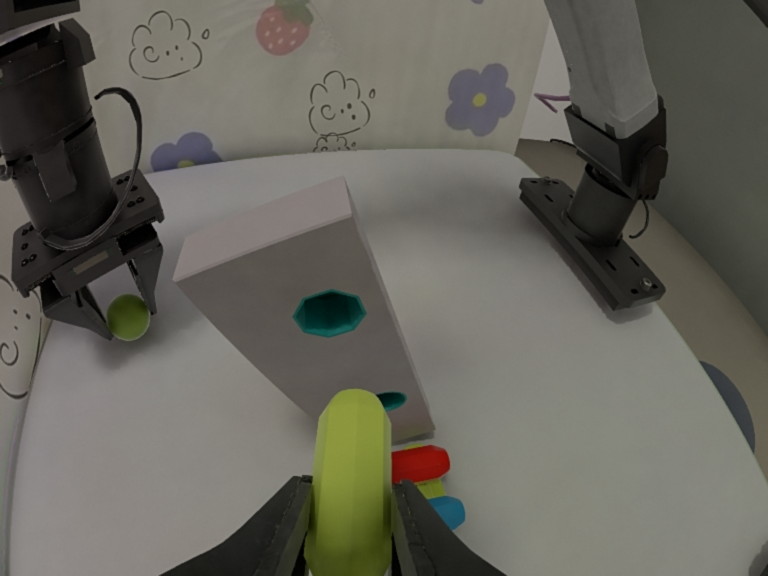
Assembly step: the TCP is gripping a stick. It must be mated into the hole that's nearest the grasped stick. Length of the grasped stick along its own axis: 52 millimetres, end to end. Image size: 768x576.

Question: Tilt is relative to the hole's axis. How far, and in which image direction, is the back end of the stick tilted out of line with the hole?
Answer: 11° to the left
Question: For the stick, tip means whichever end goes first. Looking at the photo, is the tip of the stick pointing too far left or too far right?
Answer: It's pointing too far right.
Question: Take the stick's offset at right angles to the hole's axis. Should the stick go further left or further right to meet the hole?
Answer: left
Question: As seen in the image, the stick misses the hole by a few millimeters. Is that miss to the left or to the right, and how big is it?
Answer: To the right, 4.1 mm
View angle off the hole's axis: 50°
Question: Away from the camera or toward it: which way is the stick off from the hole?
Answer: away
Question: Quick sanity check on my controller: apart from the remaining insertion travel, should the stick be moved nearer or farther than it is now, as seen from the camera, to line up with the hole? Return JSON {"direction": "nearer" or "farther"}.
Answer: {"direction": "nearer"}
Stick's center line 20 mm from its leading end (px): [352, 464]
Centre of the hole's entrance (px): [329, 315]
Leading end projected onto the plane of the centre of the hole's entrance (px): [345, 334]
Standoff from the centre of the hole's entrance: 24.2 mm
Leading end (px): [356, 400]
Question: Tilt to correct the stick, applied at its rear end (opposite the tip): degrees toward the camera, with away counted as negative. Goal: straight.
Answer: -7°
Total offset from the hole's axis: 11.4 mm
